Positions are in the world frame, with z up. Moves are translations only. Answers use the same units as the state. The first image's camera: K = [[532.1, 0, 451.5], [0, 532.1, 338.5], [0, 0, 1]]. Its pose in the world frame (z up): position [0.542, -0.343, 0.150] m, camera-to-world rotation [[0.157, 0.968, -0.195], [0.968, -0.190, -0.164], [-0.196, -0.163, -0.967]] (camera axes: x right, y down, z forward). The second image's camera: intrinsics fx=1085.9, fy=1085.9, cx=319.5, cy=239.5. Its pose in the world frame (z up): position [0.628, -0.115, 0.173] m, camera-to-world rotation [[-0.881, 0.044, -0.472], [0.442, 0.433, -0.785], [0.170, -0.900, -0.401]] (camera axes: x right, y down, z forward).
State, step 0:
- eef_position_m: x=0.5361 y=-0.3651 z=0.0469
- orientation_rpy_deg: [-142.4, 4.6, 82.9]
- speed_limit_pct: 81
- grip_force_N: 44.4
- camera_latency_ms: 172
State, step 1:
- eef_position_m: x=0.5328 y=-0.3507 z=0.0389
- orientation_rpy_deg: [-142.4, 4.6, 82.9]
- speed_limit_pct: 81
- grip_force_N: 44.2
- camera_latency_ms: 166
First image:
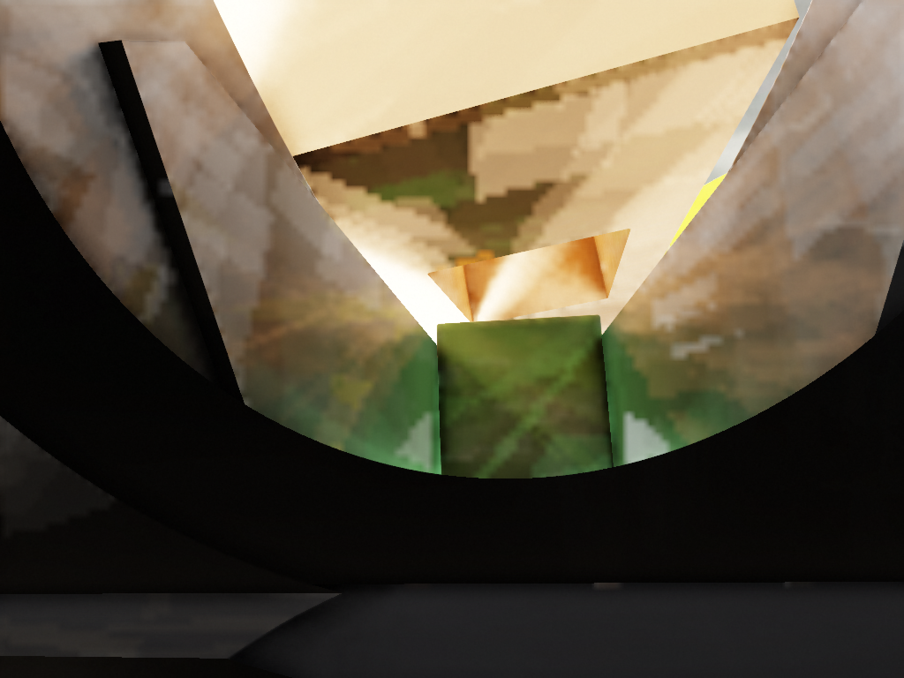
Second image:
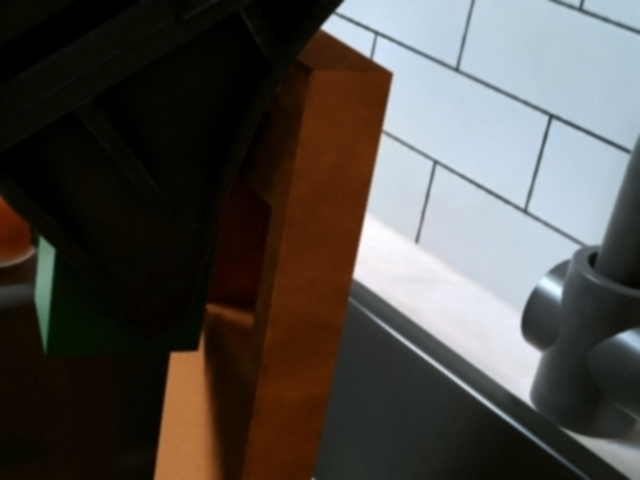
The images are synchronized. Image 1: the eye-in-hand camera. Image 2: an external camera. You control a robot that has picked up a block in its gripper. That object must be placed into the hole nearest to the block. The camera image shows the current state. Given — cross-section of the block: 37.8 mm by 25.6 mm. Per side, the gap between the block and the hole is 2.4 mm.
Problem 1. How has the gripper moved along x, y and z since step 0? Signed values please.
x=-0.0033 y=0.0144 z=-0.0080

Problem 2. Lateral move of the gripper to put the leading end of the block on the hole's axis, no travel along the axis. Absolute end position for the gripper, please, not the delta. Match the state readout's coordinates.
x=0.5328 y=-0.3456 z=0.0423
